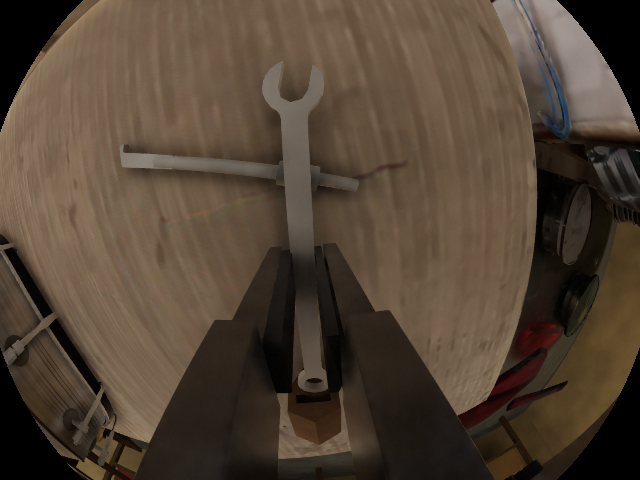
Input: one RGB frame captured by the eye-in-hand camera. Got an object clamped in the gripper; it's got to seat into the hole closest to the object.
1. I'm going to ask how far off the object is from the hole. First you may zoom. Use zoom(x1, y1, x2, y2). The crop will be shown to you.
zoom(240, 290, 390, 440)
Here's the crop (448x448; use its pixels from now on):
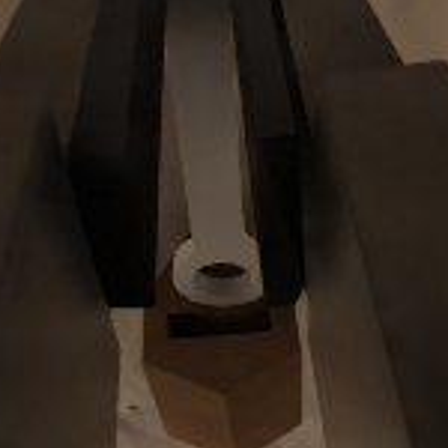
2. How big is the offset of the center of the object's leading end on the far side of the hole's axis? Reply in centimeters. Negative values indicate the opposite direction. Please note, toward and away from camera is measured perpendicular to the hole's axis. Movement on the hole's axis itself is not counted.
0.35
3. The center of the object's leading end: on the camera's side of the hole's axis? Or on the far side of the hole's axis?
far side
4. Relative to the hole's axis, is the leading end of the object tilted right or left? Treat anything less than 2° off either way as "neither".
neither
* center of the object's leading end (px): (225, 297)
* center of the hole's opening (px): (218, 322)
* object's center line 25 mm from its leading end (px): (213, 196)
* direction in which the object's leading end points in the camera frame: [0.05, 0.95, 0.32]
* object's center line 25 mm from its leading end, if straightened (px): (211, 194)
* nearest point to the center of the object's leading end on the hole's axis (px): (217, 315)
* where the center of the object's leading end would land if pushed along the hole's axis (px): (226, 304)
